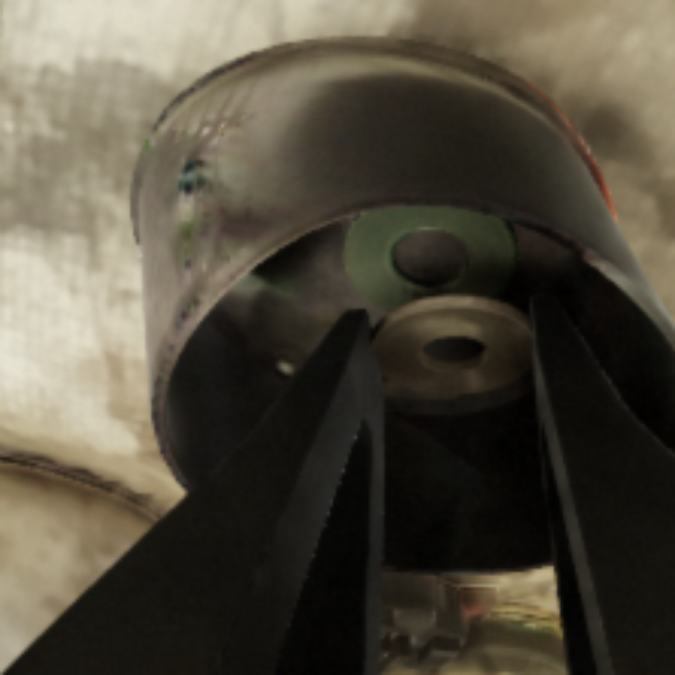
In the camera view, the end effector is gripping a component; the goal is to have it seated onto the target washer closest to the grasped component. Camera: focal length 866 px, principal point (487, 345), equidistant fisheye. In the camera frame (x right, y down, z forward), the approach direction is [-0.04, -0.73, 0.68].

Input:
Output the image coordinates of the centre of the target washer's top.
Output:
(431, 259)

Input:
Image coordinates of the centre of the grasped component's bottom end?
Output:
(453, 342)

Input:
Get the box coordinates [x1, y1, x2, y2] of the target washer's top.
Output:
[343, 188, 519, 321]

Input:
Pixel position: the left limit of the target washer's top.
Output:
(342, 259)

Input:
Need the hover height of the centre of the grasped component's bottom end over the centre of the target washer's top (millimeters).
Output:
14.9 mm

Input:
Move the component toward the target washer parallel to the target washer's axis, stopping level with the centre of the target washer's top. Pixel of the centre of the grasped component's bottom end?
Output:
(452, 271)

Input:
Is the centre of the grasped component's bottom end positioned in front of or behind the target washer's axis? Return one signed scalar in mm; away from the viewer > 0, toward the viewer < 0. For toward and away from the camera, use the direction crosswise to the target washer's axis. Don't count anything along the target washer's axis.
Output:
2.4

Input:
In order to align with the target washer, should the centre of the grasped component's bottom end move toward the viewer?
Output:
Yes

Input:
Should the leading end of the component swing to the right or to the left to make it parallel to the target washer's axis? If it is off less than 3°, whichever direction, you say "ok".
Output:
ok

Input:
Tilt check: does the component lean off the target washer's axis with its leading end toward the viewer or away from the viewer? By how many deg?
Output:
Toward, 11°

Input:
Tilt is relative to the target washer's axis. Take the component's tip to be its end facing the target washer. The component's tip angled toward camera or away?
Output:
toward

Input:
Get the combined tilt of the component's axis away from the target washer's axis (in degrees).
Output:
11°
